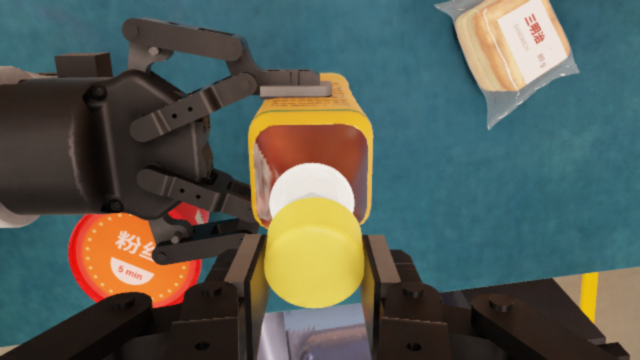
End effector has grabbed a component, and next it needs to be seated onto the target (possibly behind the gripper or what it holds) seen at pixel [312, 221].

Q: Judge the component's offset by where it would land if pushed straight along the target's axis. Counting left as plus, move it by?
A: 1 mm

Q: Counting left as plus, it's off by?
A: -1 mm

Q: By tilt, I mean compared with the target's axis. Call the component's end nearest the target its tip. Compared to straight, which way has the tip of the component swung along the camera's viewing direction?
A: Toward the camera
